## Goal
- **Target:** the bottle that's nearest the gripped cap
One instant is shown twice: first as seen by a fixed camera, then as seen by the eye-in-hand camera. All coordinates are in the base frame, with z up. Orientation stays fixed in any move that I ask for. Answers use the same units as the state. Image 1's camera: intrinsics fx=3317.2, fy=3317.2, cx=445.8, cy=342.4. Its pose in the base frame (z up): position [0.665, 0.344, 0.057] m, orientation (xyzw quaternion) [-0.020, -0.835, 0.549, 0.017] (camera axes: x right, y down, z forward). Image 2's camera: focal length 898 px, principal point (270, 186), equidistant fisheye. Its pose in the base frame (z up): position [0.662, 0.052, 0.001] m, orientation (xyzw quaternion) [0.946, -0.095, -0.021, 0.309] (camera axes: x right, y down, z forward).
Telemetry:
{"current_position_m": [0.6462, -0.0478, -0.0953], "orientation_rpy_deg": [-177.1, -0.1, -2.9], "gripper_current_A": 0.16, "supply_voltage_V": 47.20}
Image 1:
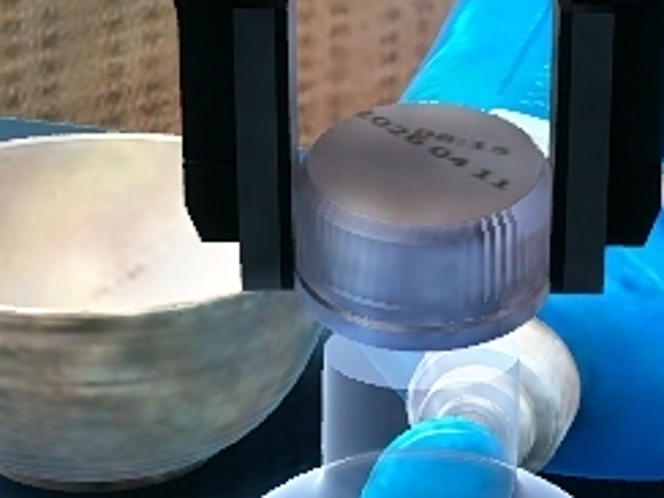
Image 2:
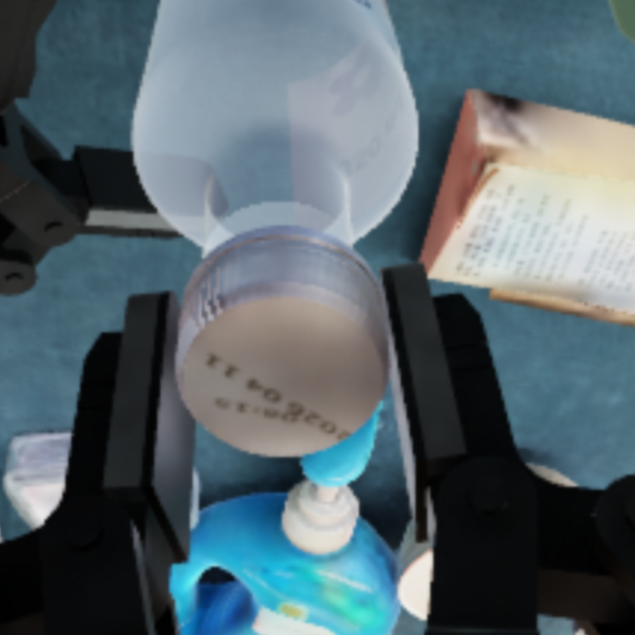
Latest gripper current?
0.16 A

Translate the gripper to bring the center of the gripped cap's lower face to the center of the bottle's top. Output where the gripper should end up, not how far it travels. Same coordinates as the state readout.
[0.6466, -0.0429, -0.1030]

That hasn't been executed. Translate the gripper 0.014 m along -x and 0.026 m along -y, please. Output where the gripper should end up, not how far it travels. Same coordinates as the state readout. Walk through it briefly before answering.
Now at [0.6462, -0.0478, -0.0953]
Move by [-0.0140, -0.0260, 0.0000]
x: 0.6462 - 0.0140 = 0.6322
y: -0.0478 - 0.0260 = -0.0738
z: -0.0953 + 0.0000 = -0.0953
Answer: [0.6322, -0.0738, -0.0953]
